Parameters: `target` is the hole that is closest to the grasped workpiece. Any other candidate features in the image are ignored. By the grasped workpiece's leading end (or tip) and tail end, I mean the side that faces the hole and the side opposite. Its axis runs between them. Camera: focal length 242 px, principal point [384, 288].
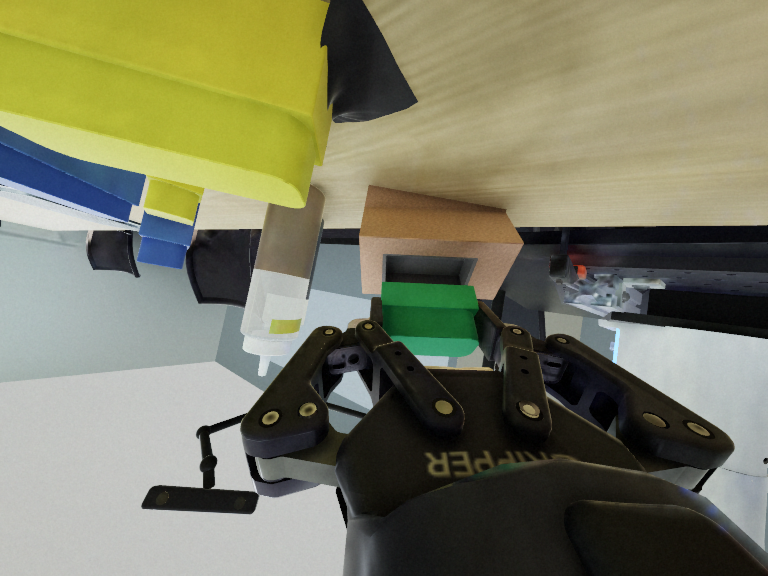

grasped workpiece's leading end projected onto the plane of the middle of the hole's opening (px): [422, 275]
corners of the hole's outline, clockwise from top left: [386, 255], [474, 259], [462, 289], [385, 286]
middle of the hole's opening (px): [426, 273]
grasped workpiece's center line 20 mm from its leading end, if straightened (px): [426, 319]
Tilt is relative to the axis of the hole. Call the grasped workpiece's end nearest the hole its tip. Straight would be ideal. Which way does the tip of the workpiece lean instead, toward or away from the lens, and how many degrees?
Toward the lens, 6°
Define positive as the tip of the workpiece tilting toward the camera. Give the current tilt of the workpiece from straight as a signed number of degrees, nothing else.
6
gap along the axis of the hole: 23 mm
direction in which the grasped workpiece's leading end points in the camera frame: [0.03, -0.79, 0.61]
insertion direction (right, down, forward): [0.04, -0.73, 0.69]
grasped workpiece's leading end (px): [424, 297]
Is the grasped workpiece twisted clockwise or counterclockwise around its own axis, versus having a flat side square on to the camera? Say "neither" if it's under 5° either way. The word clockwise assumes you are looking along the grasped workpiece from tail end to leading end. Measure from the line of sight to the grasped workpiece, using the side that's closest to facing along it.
clockwise
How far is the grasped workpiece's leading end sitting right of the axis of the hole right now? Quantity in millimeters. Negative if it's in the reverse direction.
-4
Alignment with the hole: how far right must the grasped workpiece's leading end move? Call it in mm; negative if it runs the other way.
4
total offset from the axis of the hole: 4 mm
